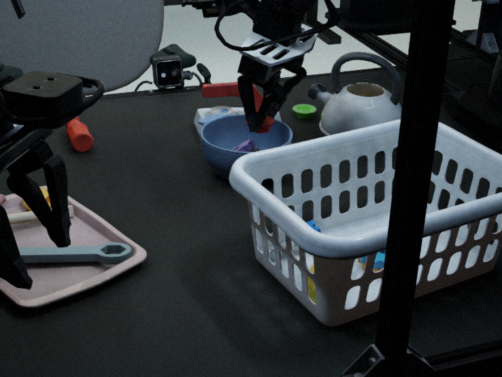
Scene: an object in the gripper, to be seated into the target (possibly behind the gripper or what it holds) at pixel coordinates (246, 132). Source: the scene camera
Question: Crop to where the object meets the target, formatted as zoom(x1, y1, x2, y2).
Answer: zoom(170, 10, 360, 200)
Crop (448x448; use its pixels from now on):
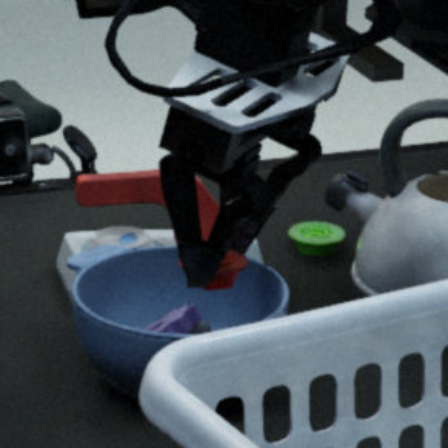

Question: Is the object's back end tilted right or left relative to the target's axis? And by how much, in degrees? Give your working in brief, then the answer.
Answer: Bottom at x=213, y=281
10 mm back along its center line: x=213, y=263
If it were straight, that would be at x=213, y=264
The difference has a component of 0.4 px left
At about 1.87 px/mm, that's 0.4 / 1.87 = 0.2 mm
Its back end leans asin(0.2 / 10) = 1° that way, so its bottom points right
Final answer: 1° left

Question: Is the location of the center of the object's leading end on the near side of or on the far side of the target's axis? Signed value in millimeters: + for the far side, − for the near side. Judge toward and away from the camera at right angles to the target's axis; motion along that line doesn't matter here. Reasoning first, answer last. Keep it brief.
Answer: Bottom at x=213, y=281, target at x=181, y=289
Gap along the axis ≈ 12.0 mm
Pushed straight in, it lands at x=212, y=301
Its miss has a component of 11.6 px to the near side
Scale that way ≈ 0.76 px/mm
Offset = 11.6 / 0.76 = 15.3 mm
Final answer: -15.3

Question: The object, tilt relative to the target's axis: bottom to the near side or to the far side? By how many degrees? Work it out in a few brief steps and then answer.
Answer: If it were straight, the object would be seen about 66° from end-on
It's seen about 67° from end-on
Its back end leans 67 - 66 = 1° to the far side, so its bottom points to the near side
Final answer: 1° to the near side

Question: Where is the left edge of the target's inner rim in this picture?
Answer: x=77, y=286

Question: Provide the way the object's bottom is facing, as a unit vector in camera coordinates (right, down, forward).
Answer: [0.00, 0.89, 0.46]

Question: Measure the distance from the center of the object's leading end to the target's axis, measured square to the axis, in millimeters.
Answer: 23.0
